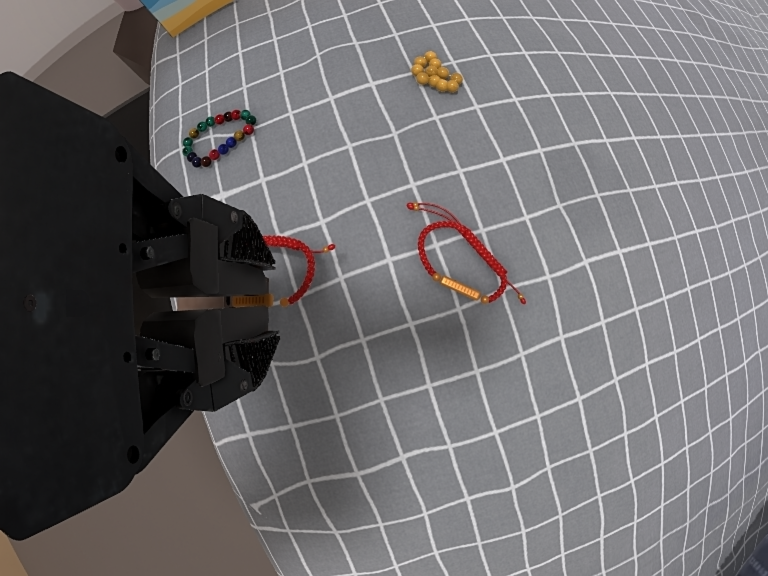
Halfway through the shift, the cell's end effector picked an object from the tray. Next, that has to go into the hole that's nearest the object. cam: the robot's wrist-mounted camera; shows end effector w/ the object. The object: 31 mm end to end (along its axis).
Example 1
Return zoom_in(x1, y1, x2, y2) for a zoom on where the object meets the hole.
zoom_in(200, 240, 300, 340)
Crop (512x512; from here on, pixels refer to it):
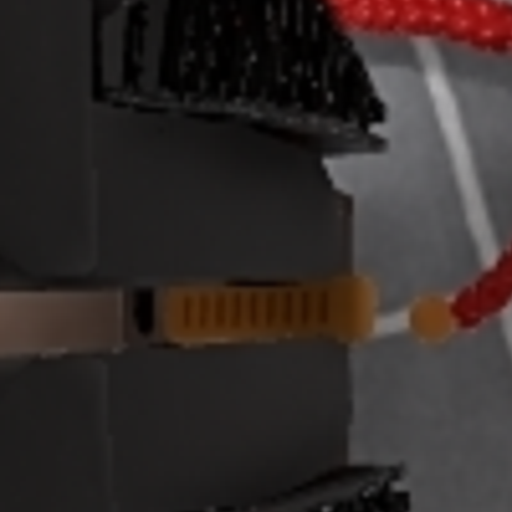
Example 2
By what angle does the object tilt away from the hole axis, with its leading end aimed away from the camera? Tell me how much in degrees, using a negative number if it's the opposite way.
20
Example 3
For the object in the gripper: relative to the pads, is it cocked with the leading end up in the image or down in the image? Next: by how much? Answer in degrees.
2 deg up
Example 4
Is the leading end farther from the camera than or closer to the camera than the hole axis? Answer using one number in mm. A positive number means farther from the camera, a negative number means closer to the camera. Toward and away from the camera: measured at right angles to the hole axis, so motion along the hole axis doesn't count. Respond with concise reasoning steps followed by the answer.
Leading end at (172, 313), hole at (145, 299)
Gap along the axis ≈ 4.4 mm
Pushed straight in, it lands at (138, 313)
Its miss has a component of 6.9 px closer to the camera
Scale that way ≈ 3.7 px/mm
Offset = 6.9 / 3.7 = 1.9 mm
Answer: -1.9
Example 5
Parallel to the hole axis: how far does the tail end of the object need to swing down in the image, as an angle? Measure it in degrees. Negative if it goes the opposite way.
1
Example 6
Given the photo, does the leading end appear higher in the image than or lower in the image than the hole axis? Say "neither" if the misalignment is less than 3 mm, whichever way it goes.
neither
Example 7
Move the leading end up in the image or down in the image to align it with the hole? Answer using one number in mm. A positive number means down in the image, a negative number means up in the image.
-1.6
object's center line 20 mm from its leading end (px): (298, 309)
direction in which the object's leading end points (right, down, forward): [-0.93, 0.04, 0.36]
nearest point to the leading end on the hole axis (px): (178, 299)
